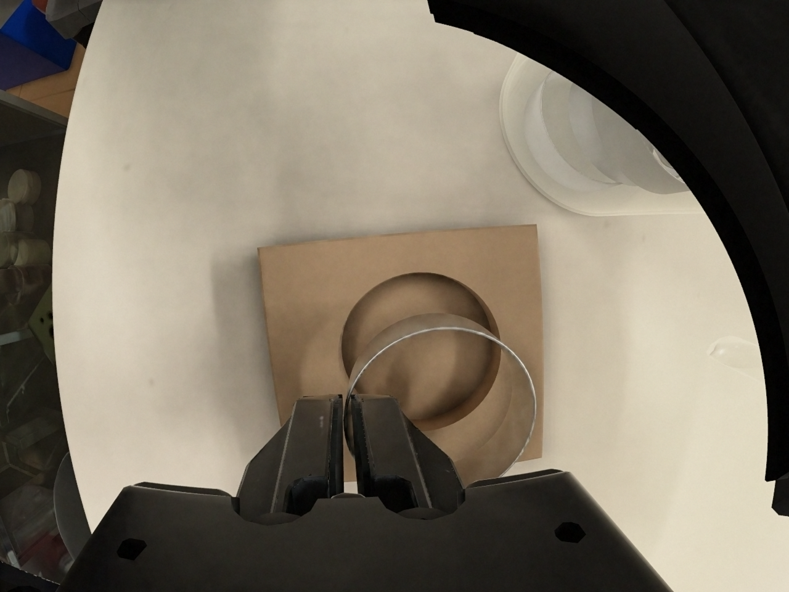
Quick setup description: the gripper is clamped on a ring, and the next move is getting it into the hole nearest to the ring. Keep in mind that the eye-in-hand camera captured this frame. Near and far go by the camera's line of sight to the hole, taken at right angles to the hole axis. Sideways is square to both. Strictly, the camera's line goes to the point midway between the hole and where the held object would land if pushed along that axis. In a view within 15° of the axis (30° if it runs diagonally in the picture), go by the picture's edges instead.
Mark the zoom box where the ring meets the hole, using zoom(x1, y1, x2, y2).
zoom(170, 180, 560, 570)
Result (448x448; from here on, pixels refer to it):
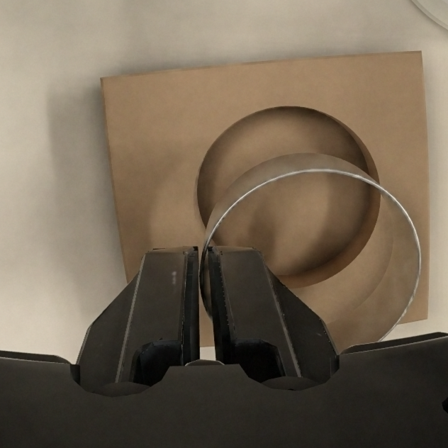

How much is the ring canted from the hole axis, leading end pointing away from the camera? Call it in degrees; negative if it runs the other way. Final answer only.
-3.4

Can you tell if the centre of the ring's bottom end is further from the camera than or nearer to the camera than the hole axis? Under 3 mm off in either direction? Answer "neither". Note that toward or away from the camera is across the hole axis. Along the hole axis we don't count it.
further

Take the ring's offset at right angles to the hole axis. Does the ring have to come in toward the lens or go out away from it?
in

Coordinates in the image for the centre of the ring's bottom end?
[302, 248]

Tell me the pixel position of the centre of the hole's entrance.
[288, 201]

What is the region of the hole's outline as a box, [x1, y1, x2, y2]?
[193, 106, 380, 288]

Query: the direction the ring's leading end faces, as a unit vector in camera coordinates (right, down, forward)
[-0.05, -0.14, 0.99]

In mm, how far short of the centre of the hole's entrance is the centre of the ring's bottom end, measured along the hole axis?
Hard to tell from nearly end-on: probably 1 to 14 mm. A look from the side would settle it.

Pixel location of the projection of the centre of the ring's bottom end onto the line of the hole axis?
[293, 213]

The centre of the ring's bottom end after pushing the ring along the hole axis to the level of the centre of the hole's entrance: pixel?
[296, 233]

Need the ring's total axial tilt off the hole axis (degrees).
3.4°
